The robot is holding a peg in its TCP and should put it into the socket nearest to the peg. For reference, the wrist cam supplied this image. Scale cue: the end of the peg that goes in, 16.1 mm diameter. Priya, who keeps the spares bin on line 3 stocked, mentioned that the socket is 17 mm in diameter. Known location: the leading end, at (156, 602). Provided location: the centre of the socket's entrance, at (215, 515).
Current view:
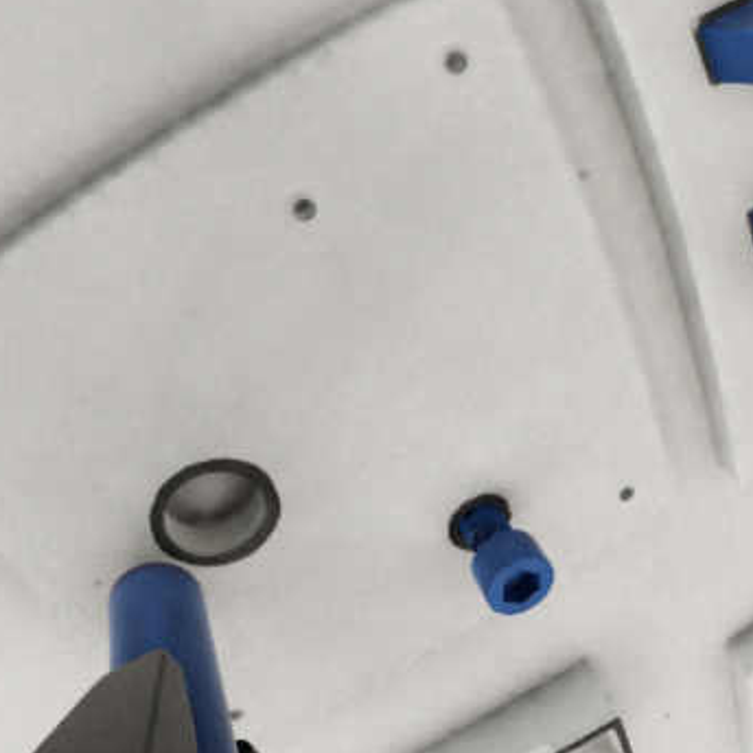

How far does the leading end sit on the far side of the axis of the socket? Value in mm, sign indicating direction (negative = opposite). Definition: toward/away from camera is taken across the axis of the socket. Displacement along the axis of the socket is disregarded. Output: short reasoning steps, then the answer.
Leading end at (156, 602), socket at (215, 515)
Gap along the axis ≈ 8.4 mm
Pushed straight in, it lands at (151, 570)
Its miss has a component of 40.9 px further from the camera
Scale that way ≈ 4.66 px/mm
Offset = 40.9 / 4.66 = 8.8 mm
So: 8.8
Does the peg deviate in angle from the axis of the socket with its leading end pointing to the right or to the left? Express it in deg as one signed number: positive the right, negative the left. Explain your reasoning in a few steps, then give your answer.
Leading end at (156, 602)
10 mm back along its center line: (160, 637)
If it were straight, that would be at (162, 645)
The difference has a component of 0.1 px to the left
At about 6.44 px/mm, that's 0.1 / 6.44 = 0.0 mm
Its back end leans asin(0.0 / 10) = 0° that way
So: 0
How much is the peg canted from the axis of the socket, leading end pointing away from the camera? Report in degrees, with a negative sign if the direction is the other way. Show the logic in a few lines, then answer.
If it were straight, the peg would be seen about 42° from end-on
It's seen about 33° from end-on
Its back end leans 42 - 33 = 9° nearer to the camera, so its leading end points further from the camera
So: 9
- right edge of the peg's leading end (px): (204, 593)
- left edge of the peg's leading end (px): (108, 612)
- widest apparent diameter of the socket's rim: 103 px
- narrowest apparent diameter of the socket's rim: 82 px
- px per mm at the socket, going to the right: 6.0
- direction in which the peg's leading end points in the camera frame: [-0.14, -0.46, 0.87]
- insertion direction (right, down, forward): [-0.17, -0.60, 0.78]
